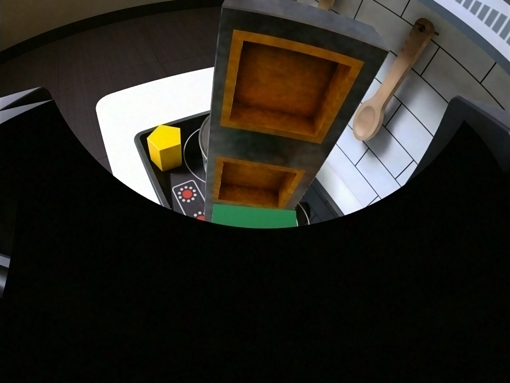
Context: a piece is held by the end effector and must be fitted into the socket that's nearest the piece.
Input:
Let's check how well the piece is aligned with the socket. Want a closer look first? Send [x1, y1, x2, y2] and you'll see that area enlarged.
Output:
[190, 120, 350, 280]
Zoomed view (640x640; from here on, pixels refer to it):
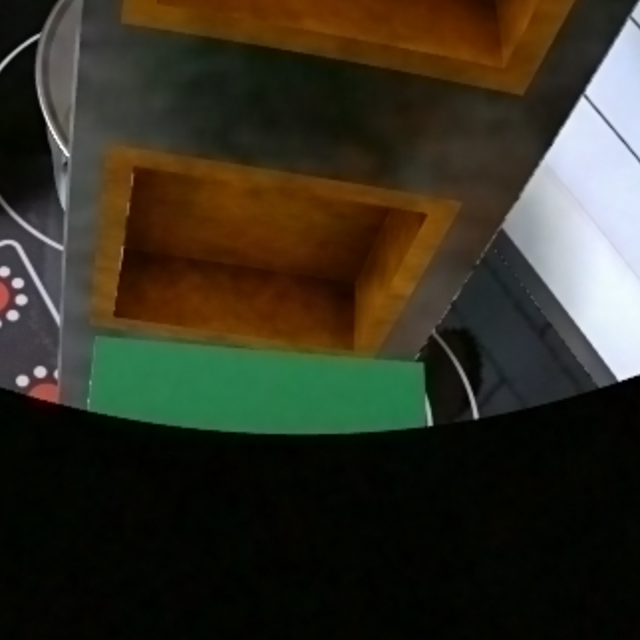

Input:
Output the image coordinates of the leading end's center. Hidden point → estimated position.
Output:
x=245, y=412

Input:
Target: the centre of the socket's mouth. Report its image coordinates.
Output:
x=256, y=269

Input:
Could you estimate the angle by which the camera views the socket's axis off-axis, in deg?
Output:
57°

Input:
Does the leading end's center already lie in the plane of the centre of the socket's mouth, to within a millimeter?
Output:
No

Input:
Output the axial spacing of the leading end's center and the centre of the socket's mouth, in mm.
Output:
25 mm

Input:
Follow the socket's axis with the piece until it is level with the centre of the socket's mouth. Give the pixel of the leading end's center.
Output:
x=256, y=250

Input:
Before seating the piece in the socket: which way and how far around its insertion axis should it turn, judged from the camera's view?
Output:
clockwise 4°

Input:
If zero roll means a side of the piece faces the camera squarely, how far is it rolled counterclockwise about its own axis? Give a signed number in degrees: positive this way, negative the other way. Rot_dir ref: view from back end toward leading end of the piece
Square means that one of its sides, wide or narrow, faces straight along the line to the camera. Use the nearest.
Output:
-5

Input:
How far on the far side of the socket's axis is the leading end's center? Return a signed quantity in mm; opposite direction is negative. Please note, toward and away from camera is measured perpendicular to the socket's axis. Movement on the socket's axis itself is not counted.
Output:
-5

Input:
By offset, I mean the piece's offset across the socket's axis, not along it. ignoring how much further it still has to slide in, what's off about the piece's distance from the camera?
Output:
it's too close

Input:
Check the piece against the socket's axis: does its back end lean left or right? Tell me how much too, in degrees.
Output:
Right, 1°

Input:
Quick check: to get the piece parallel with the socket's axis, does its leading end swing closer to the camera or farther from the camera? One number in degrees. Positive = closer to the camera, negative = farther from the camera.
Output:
-3

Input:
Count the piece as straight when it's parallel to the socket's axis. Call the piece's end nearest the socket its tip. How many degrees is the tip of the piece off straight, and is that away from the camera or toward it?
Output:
3°, toward the camera
